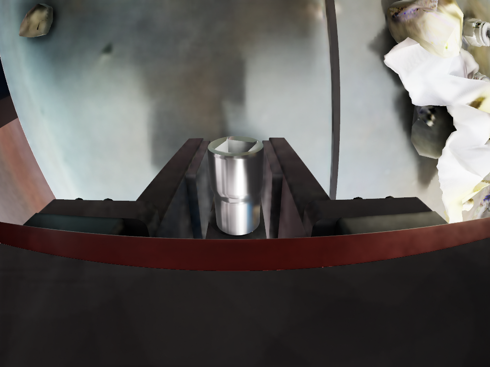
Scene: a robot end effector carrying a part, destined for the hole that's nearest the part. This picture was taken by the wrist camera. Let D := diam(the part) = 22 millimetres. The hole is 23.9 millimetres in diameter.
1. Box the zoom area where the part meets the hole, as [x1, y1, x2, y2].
[170, 90, 340, 260]
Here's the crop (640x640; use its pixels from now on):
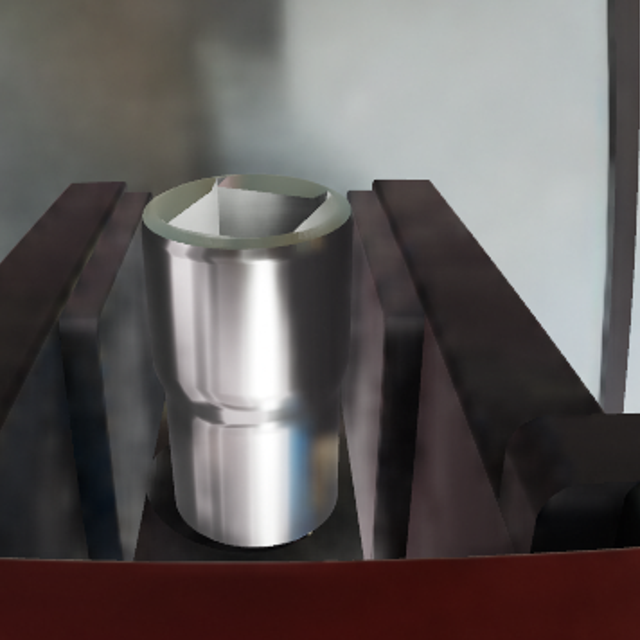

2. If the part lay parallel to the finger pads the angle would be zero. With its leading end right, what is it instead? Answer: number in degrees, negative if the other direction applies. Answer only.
1

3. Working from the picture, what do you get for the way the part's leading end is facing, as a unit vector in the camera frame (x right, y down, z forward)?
[0.01, 0.87, 0.49]

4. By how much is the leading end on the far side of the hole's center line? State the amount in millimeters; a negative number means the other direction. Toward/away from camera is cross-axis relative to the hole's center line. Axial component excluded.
-5.3

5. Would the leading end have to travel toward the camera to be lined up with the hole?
no

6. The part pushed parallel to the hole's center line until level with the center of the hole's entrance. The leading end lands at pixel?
(253,516)

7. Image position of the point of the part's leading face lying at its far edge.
(263,450)

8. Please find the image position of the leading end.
(256,497)

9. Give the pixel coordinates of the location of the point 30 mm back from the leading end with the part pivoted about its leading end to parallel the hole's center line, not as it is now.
(288,284)

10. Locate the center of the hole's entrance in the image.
(238,486)

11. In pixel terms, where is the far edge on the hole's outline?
(247,430)

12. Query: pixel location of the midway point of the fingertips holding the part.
(251,299)

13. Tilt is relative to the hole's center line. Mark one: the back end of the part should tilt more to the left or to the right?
right

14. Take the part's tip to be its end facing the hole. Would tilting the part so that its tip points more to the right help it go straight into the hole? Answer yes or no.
no

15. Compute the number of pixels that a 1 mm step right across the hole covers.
7.7

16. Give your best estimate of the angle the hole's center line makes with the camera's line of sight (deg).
49°

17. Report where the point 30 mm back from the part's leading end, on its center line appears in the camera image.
(248,274)

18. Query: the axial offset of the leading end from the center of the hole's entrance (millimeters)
3.2 mm

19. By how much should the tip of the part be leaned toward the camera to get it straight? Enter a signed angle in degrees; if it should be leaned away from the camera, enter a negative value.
-3°

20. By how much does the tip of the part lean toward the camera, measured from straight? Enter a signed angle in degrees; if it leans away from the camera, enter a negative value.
3°

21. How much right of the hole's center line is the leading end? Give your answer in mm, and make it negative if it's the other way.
2.5

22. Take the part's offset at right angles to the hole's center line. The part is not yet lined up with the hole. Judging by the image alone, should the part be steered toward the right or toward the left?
Toward the left
